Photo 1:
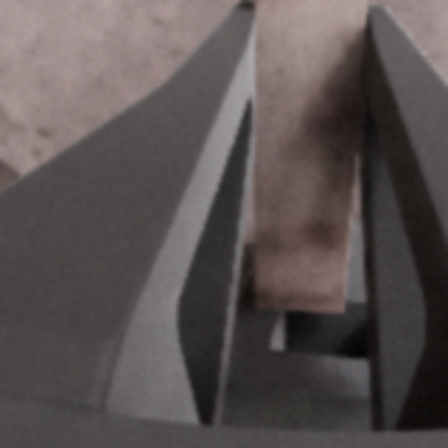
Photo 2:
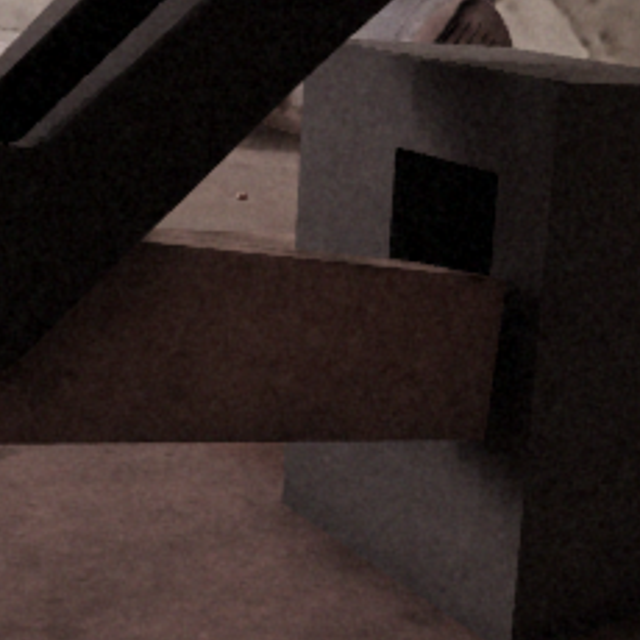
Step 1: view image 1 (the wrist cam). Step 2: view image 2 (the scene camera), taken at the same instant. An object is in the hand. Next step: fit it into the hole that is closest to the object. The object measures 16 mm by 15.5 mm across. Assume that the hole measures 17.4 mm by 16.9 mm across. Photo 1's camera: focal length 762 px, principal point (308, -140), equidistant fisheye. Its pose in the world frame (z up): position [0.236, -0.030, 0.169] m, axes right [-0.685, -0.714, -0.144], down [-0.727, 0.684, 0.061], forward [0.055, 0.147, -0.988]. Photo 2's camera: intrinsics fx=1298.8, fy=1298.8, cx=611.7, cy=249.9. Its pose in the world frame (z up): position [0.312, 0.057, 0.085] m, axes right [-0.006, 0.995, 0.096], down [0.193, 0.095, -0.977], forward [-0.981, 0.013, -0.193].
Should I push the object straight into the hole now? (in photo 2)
Not yet. Tilt the object's rear end 9 degrees down in the image, pivoting on its leading end. Roll it 6 degrees clockwise, as seen from its rear end. Shift the object 11 mm up in the image and 3 mm away from the camera. Then push it straight in.

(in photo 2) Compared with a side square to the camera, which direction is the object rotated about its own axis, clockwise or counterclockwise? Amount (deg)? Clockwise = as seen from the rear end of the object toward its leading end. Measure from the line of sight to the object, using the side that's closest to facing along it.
Clockwise, 7 degrees

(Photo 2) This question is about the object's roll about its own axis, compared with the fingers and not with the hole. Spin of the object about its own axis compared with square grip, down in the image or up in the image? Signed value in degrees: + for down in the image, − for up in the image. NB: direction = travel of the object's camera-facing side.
2
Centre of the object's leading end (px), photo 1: (301, 283)
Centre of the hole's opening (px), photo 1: (326, 325)
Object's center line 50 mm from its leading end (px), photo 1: (310, 54)
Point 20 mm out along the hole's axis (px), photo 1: (332, 235)
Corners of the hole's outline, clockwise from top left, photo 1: (285, 294), (378, 303), (371, 360), (268, 348)
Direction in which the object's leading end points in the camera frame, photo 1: [-0.03, 0.97, 0.23]
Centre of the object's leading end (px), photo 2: (449, 347)
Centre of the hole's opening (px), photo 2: (438, 241)
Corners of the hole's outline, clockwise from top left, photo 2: (395, 146), (498, 173), (484, 342), (385, 301)
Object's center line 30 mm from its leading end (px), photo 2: (162, 331)
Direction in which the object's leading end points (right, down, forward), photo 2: [0.71, 0.10, 0.70]
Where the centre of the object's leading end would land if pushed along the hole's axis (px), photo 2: (467, 344)
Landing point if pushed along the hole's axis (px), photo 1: (301, 292)

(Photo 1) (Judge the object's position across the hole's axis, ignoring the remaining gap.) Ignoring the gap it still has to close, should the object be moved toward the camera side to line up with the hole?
Yes
